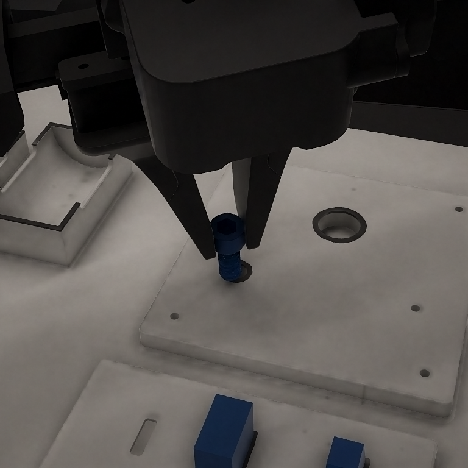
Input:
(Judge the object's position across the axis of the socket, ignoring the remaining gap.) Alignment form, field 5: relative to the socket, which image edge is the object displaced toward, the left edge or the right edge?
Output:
Left edge
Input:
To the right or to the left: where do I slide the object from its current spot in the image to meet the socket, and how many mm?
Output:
To the right, 1.9 mm
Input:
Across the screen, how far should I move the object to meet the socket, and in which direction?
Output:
1.9 mm to the right
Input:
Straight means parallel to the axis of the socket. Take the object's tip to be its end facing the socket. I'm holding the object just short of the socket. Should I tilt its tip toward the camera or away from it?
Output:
Toward the camera.
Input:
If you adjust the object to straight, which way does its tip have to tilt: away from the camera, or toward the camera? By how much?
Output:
Toward the camera, 12 degrees
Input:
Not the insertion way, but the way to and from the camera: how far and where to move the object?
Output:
5.0 mm farther from the camera
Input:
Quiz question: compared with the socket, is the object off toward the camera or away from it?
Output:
Toward it
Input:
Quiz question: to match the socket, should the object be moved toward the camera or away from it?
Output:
Away from it
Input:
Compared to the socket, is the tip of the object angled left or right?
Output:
Right.
